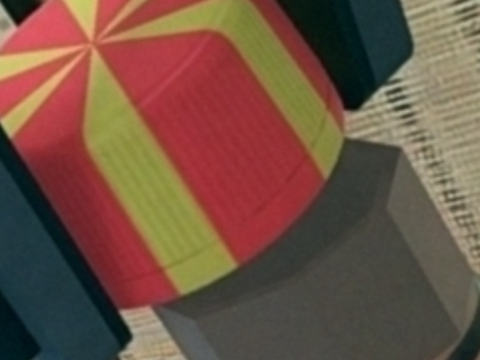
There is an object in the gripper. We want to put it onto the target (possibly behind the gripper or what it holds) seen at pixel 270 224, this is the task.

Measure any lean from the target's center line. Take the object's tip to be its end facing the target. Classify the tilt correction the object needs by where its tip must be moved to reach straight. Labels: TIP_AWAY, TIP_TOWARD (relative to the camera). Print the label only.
TIP_TOWARD
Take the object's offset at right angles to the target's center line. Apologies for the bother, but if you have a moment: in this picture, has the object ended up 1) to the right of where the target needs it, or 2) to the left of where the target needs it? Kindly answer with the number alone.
2
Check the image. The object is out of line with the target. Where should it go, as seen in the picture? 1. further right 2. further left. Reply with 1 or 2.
1
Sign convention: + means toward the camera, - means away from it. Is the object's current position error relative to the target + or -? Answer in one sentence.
The error is -.
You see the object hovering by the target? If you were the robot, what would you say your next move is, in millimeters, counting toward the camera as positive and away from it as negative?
+6.2 mm
